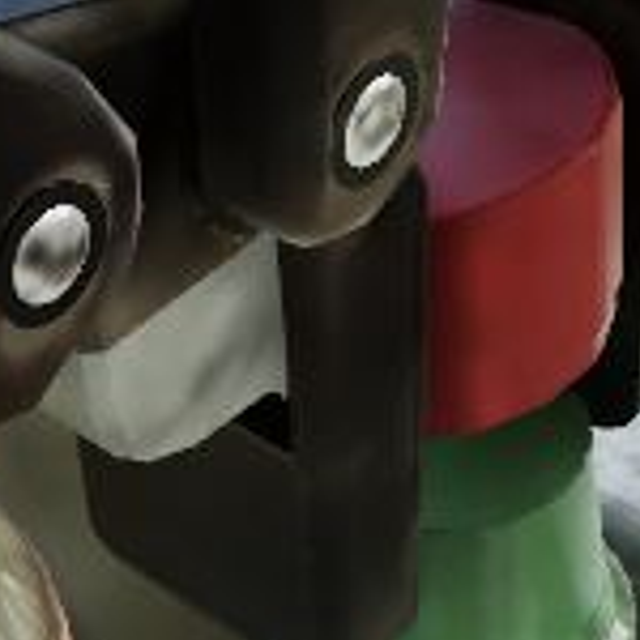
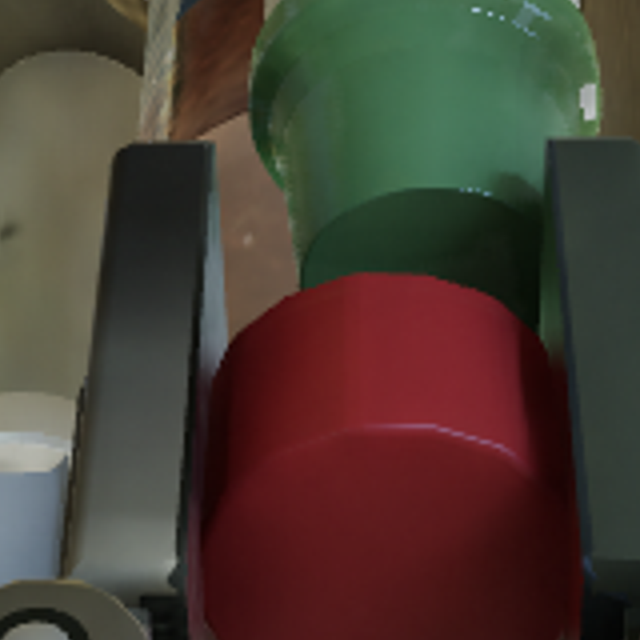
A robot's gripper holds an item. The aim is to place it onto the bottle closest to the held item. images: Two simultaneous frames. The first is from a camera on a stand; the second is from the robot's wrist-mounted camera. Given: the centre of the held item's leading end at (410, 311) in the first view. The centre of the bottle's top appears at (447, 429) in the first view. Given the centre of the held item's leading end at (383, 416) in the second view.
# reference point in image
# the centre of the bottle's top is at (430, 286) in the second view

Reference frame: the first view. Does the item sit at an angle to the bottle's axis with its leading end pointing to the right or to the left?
right

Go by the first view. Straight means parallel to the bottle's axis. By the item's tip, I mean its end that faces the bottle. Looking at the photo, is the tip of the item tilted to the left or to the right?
To the right.

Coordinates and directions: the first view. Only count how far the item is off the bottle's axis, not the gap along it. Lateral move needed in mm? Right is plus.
2.3 mm

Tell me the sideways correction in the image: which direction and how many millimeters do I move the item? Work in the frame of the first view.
Right, 2.3 mm

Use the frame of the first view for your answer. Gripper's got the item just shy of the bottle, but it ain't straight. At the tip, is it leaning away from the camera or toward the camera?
Toward

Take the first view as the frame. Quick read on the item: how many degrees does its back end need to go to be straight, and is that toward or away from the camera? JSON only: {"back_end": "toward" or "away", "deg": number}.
{"back_end": "toward", "deg": 4}

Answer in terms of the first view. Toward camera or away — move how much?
2.4 mm away from the camera.

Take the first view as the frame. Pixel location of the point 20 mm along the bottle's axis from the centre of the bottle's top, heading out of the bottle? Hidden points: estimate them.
(453, 182)

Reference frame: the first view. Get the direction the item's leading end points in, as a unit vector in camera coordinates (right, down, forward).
[0.24, 0.70, 0.67]

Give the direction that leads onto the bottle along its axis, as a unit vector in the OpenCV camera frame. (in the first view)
[0.19, 0.66, 0.73]

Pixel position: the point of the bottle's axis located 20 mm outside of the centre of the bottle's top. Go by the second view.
(440, 511)

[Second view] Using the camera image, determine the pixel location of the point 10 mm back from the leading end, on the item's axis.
(387, 525)

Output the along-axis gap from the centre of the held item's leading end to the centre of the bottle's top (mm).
12.4 mm

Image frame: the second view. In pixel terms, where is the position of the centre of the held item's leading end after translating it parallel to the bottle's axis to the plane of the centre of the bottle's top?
(380, 282)

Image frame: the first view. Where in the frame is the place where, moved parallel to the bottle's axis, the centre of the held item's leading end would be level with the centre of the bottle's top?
(409, 456)
